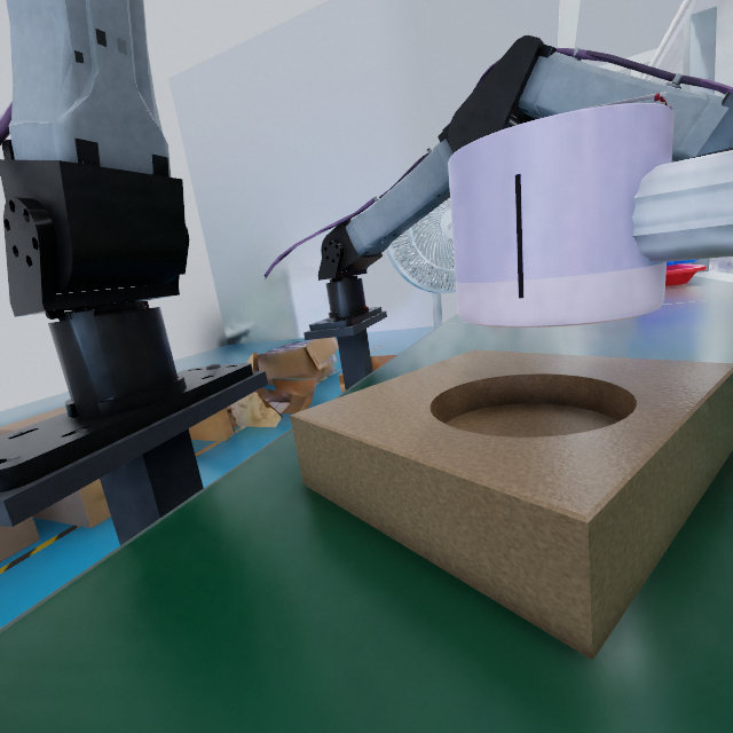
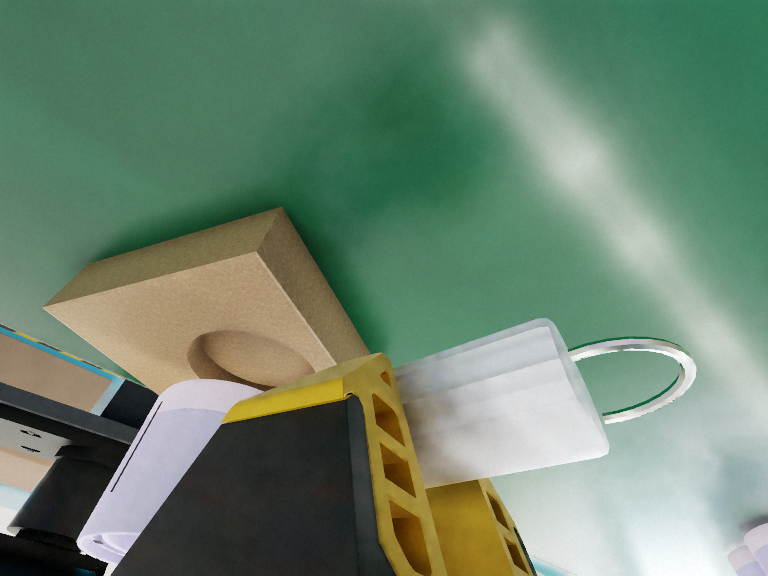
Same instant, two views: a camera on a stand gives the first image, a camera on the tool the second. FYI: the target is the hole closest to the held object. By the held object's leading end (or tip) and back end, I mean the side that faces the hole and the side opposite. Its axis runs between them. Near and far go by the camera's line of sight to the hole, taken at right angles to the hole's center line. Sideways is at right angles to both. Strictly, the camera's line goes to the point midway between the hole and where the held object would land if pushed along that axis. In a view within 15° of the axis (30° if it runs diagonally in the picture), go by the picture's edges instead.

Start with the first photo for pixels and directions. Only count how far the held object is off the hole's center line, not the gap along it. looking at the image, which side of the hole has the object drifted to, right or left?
right
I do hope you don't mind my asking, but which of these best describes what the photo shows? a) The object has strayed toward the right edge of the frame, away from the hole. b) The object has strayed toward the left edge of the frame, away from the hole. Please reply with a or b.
a
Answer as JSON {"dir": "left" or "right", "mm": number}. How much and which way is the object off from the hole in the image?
{"dir": "right", "mm": 10.6}
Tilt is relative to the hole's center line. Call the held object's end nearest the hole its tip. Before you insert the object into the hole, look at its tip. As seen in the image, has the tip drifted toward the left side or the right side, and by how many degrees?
The left side, 2 degrees
